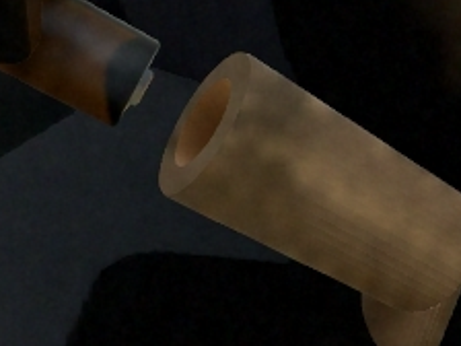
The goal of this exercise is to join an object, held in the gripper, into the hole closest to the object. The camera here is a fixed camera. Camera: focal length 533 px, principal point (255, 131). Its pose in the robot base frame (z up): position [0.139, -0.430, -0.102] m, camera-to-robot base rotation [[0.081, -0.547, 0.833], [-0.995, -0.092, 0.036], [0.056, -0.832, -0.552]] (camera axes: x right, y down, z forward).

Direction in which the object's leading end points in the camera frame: [0.86, 0.47, 0.20]
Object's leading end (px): (145, 89)
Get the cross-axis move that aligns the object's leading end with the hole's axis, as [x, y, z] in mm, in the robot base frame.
[-0.2, -0.1, 0.2]
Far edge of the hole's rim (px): (189, 114)
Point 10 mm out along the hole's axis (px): (144, 88)
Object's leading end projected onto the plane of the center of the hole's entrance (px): (201, 121)
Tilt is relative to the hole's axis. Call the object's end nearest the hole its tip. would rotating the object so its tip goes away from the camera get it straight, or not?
yes
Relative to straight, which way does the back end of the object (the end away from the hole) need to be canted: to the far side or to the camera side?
Camera side
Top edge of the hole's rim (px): (226, 78)
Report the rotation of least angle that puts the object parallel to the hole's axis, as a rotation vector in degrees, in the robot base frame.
[8, -4, 8]
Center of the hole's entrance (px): (202, 121)
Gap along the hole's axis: 9.7 mm
